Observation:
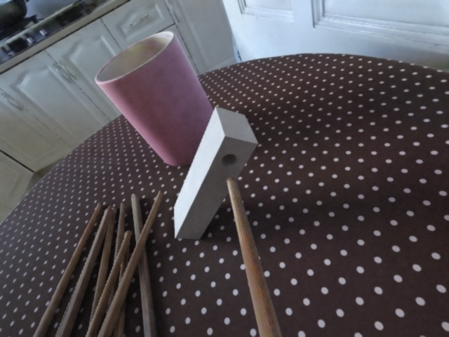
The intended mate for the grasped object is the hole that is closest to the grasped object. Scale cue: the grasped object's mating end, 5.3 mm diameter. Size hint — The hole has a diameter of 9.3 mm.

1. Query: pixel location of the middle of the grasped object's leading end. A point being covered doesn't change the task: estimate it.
(231, 179)
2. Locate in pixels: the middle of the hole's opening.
(229, 160)
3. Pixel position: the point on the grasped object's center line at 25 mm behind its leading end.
(241, 221)
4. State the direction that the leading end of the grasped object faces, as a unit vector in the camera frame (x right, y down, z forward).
[-0.17, -0.69, 0.71]
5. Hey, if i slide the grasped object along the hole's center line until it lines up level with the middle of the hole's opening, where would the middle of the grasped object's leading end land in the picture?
(225, 159)
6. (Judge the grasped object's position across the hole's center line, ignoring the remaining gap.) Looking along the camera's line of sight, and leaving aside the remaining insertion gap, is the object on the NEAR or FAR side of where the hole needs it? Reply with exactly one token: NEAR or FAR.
NEAR
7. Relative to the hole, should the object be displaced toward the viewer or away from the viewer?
Away from the viewer
